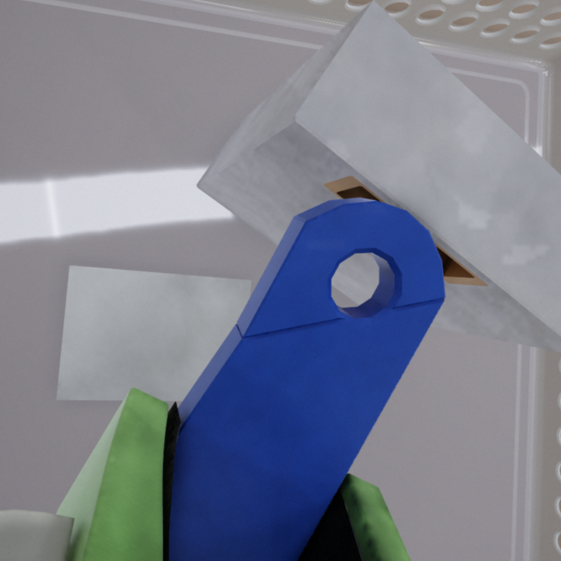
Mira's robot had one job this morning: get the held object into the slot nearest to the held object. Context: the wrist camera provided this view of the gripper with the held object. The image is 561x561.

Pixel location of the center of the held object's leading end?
(398, 209)
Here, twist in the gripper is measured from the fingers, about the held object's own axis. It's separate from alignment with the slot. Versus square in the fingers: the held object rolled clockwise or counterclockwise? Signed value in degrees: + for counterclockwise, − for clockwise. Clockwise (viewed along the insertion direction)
1
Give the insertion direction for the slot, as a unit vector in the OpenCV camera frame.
[0.53, -0.83, 0.18]
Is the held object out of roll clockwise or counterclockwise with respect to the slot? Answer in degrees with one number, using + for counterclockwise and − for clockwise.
1
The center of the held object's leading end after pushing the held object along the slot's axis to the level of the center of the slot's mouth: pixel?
(410, 191)
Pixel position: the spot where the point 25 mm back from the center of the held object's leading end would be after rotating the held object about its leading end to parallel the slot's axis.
(307, 358)
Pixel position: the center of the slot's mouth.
(404, 234)
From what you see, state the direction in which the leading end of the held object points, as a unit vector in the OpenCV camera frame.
[0.51, -0.86, -0.05]
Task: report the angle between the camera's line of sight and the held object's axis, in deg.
82
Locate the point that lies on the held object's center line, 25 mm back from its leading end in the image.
(309, 357)
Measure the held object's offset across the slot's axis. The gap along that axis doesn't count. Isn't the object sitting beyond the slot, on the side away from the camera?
No
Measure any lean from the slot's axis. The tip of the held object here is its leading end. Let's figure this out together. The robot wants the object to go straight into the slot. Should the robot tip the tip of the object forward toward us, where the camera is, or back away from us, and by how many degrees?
Back away from us, 13 degrees.
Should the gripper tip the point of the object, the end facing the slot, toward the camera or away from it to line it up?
Away from it
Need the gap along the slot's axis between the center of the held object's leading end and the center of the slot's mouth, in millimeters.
3.4
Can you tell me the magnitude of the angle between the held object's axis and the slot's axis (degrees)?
13
